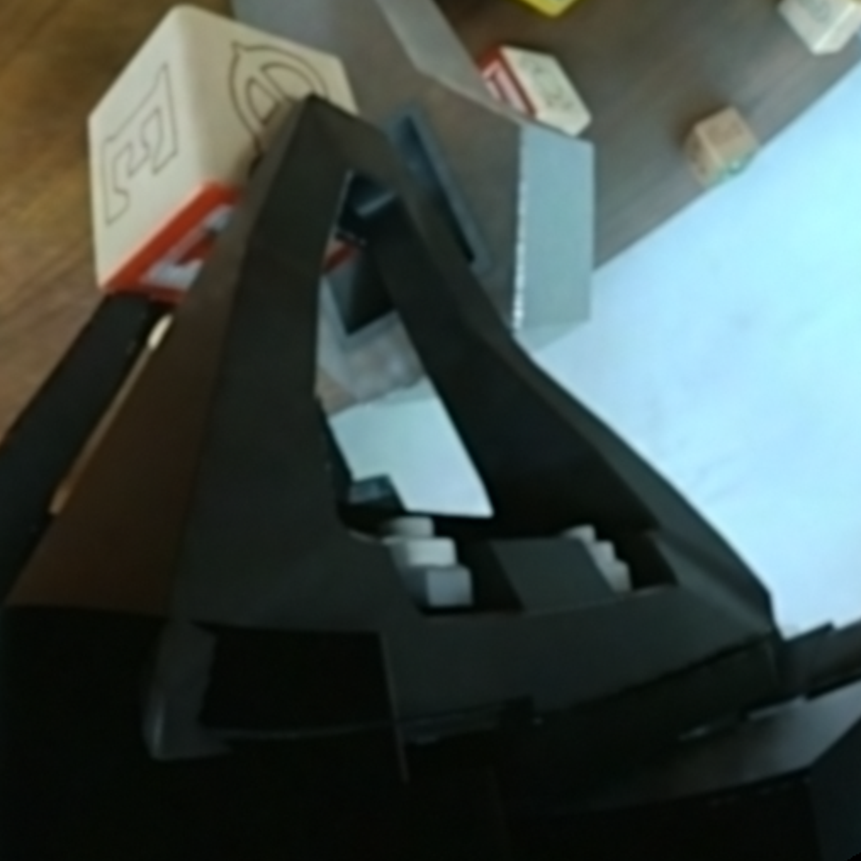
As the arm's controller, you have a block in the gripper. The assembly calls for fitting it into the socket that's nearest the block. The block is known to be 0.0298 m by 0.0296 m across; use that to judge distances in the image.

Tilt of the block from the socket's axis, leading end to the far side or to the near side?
Near side
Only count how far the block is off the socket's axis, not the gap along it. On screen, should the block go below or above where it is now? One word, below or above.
below
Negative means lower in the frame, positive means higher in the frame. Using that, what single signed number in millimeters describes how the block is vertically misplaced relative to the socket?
+4.7 mm
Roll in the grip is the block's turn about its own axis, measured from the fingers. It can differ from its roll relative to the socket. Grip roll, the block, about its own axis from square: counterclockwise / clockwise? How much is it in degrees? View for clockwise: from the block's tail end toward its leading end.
1.0° counterclockwise
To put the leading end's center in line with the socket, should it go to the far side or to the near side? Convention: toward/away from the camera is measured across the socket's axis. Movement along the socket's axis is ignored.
Far side
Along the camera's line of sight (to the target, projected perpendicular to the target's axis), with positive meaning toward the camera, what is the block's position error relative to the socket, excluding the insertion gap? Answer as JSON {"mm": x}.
{"mm": 5.1}
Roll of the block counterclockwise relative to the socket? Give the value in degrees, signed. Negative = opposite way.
0.1
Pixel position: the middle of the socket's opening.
[378, 228]
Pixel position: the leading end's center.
[309, 188]
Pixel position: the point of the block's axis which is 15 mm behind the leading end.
[226, 169]
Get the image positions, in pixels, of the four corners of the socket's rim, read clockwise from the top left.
[299, 199], [409, 114], [476, 260], [346, 338]
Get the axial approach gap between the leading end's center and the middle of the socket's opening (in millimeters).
24.2
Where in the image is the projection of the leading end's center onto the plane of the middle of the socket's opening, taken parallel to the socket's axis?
[405, 205]
